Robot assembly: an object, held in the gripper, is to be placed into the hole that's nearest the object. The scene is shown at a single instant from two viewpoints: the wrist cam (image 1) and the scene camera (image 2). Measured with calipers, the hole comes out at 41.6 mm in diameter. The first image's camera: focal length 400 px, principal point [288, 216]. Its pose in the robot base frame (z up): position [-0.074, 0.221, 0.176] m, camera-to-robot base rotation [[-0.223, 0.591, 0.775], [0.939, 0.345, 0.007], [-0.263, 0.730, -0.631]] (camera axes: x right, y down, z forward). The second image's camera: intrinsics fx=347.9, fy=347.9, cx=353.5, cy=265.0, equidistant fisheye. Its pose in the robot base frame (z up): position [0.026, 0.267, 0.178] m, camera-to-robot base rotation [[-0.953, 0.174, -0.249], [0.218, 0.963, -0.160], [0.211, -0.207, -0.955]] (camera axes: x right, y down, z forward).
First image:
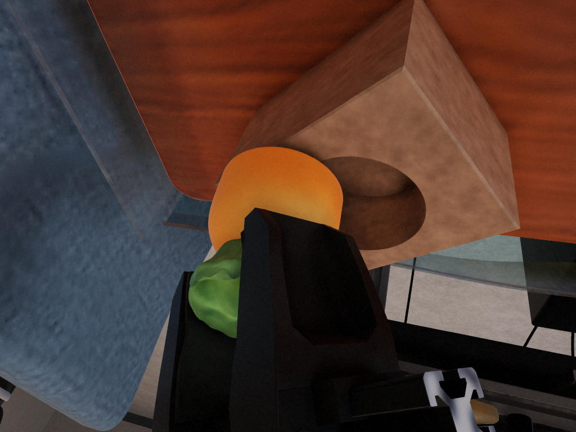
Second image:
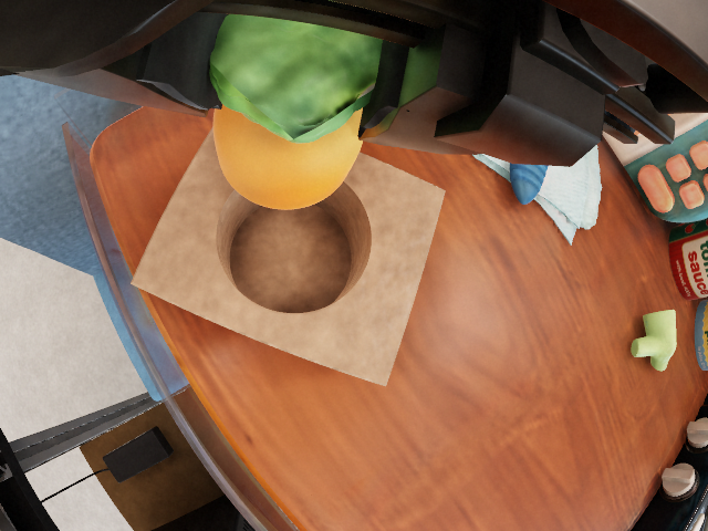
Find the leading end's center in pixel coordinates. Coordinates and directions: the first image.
[282, 191]
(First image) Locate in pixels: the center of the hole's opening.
[355, 208]
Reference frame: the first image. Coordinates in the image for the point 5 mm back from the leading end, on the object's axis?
[279, 203]
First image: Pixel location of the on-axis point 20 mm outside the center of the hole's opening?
[344, 259]
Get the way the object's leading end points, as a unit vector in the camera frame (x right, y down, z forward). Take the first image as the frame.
[0.18, -0.75, 0.64]
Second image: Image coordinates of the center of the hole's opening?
[294, 233]
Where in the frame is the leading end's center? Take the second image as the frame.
[285, 147]
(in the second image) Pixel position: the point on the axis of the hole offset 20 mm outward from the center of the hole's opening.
[299, 205]
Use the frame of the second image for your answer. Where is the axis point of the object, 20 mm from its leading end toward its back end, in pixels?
[291, 107]
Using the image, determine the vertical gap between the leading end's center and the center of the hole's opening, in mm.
4.9 mm
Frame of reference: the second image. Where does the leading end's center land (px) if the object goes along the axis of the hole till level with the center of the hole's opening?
[285, 155]
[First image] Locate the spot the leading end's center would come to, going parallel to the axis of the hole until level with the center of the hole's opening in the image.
[286, 180]
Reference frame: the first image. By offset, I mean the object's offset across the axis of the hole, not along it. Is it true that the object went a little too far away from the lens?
No
